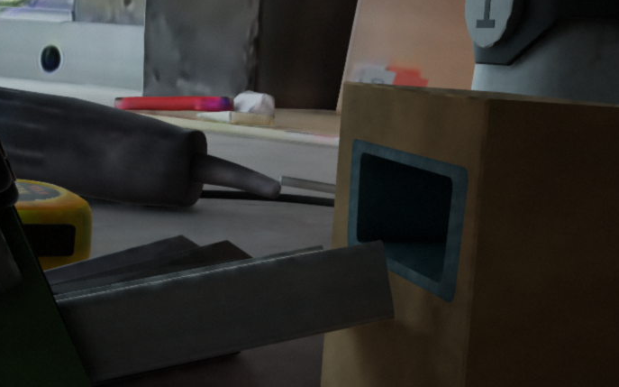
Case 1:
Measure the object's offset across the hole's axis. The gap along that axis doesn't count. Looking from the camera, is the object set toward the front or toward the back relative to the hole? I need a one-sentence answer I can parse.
It is set toward the back.

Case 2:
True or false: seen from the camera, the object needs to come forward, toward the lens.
True

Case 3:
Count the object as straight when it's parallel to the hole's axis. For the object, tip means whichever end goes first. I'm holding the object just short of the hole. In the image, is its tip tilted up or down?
Up

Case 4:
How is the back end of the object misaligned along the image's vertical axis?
Tilted down

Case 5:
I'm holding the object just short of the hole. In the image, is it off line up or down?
down

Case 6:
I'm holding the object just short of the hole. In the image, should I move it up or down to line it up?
up

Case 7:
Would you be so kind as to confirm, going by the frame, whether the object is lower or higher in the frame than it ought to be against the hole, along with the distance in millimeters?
Lower, 15.0 mm

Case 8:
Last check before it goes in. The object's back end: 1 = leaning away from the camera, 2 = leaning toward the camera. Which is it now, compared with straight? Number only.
1
